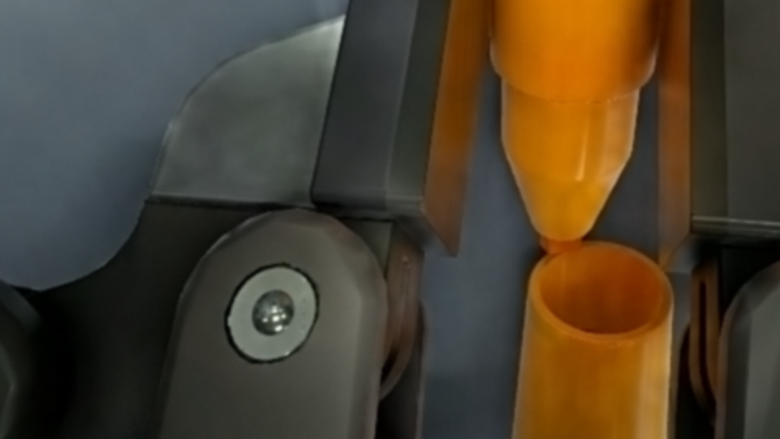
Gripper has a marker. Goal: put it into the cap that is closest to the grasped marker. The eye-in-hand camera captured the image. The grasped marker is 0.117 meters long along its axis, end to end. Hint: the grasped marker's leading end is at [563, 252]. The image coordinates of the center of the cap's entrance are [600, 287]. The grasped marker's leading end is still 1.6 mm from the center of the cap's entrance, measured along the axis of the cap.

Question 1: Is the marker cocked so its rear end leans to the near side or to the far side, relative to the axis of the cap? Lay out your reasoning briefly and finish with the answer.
Leading end at [563, 252]
20 mm back along its center line: [573, 105]
If it were straight, that would be at [573, 96]
The difference has a component of 8.5 px to the near side
At about 4.69 px/mm, that's 8.5 / 4.69 = 1.8 mm
Its rear end leans asin(1.8 / 20) = 5° that way, so its leading end points to the far side
=> Near side
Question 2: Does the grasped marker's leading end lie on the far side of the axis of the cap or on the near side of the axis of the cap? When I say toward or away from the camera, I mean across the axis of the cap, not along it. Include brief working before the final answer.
Leading end at [563, 252], cap at [600, 287]
Gap along the axis ≈ 1.6 mm
Pushed straight in, it lands at [563, 263]
Its miss has a component of 20.0 px to the far side
Scale that way ≈ 6.15 px/mm
Offset = 20.0 / 6.15 = 3.3 mm
=> Far side
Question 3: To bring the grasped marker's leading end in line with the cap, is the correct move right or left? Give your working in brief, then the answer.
Leading end at [563, 252], cap at [600, 287]
Gap along the axis ≈ 1.6 mm
Pushed straight in, it lands at [563, 263]
Its miss has a component of 39.0 px left
Scale that way ≈ 8.9 px/mm
Offset = 39.0 / 8.9 = 4.4 mm
=> Right
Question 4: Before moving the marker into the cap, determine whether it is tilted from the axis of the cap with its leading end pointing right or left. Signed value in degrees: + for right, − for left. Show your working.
Leading end at [563, 252]
20 mm back along its center line: [573, 105]
If it were straight, that would be at [573, 96]
The difference has a component of 1.1 px right
At about 9.43 px/mm, that's 1.1 / 9.43 = 0.1 mm
Its rear end leans asin(0.1 / 20) = 0° that way
=> 0
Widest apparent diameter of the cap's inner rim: 124 px
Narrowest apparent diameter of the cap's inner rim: 86 px
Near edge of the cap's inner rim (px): [598, 334]
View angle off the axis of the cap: 50 deg
